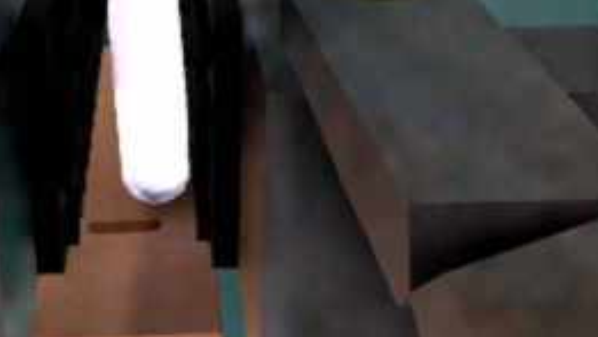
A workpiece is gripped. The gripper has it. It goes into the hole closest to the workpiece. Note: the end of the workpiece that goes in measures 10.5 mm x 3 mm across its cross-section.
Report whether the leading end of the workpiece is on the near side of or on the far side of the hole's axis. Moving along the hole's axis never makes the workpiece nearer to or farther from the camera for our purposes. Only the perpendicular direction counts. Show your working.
Leading end at (157, 198), hole at (124, 226)
Gap along the axis ≈ 1.6 mm
Pushed straight in, it lands at (157, 207)
Its miss has a component of 17.4 px to the far side
Scale that way ≈ 3.04 px/mm
Offset = 17.4 / 3.04 = 5.7 mm
=> Far side
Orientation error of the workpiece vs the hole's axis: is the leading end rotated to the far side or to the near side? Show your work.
If it were straight, the workpiece would be seen about 63° from end-on
It's seen about 51° from end-on
Its back end leans 63 - 51 = 12° to the near side, so its leading end points to the far side
=> Far side
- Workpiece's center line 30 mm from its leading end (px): (146, 33)
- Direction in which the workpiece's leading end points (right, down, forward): [0.04, 0.84, 0.54]
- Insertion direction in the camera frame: [0.04, 0.93, 0.37]
